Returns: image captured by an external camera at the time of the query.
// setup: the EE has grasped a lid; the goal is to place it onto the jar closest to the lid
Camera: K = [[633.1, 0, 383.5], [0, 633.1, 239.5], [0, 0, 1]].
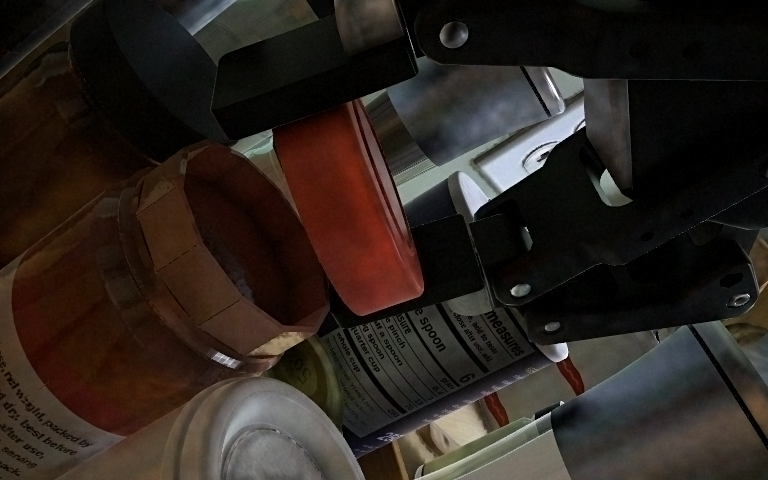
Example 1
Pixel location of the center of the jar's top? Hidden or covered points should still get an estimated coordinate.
(262, 234)
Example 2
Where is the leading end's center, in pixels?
(320, 197)
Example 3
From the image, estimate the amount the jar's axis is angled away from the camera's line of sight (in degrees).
64.5°
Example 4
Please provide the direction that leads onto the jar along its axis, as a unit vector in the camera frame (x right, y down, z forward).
[-0.82, 0.50, 0.28]
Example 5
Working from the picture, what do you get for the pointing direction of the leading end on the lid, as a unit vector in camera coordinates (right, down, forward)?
[-0.93, 0.34, 0.11]
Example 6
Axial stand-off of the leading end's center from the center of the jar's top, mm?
14.2 mm
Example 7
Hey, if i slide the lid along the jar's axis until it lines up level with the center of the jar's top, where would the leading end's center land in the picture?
(271, 229)
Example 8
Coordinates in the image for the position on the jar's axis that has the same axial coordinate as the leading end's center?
(313, 200)
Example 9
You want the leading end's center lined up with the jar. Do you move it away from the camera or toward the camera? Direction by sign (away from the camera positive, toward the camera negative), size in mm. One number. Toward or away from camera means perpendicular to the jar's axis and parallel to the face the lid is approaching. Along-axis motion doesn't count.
-5.2
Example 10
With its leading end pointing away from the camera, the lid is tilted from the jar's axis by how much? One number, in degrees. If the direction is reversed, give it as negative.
-8.8
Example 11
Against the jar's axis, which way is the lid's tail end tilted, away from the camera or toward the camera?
away
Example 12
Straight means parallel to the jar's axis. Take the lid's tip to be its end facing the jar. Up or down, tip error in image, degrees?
Up 12.4°
